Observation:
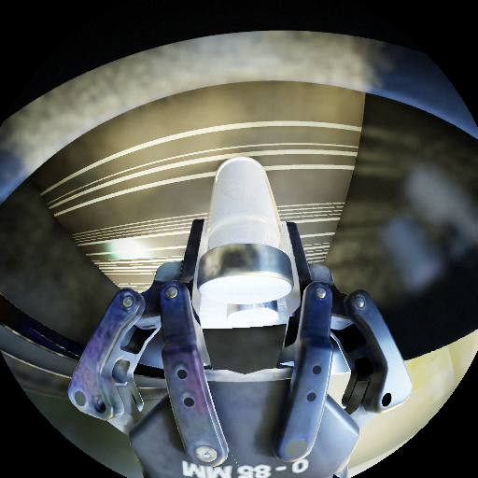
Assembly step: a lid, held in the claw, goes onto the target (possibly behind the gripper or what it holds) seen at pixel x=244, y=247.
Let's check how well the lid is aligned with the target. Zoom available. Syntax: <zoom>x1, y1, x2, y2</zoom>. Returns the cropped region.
<zoom>140, 160, 300, 320</zoom>
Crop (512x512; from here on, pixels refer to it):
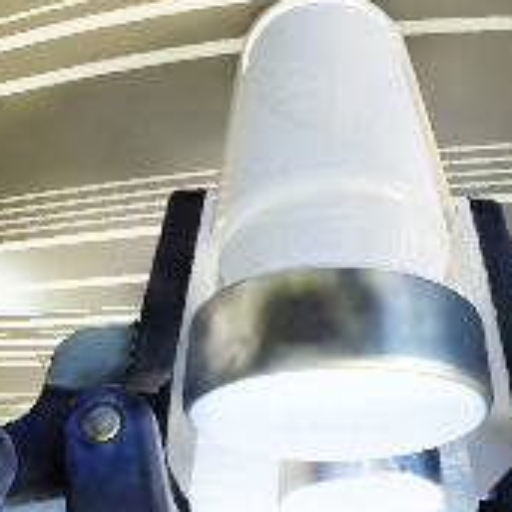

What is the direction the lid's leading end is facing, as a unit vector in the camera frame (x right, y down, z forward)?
[-0.01, -0.83, 0.56]

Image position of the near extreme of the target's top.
(330,182)

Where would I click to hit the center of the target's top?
(335,279)

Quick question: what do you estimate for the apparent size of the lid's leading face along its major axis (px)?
293 px

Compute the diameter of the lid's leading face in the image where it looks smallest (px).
131 px

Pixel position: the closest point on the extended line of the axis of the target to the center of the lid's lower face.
(339,340)

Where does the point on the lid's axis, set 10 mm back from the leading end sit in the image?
(337,402)

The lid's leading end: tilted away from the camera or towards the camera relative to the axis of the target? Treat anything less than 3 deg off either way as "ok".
towards

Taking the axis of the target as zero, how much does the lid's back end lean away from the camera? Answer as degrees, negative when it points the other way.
+9

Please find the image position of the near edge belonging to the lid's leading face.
(330,260)

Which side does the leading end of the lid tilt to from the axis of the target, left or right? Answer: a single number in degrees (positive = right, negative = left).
+1

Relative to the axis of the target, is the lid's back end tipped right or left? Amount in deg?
left, 1 deg

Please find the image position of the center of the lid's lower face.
(336,340)

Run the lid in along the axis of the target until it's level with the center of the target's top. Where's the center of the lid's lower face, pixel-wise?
(333,279)

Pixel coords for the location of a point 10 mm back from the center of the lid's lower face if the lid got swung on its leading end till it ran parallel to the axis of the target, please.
(338,398)

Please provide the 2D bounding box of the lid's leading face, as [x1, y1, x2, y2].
[189, 260, 482, 391]

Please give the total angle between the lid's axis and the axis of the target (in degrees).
9 deg
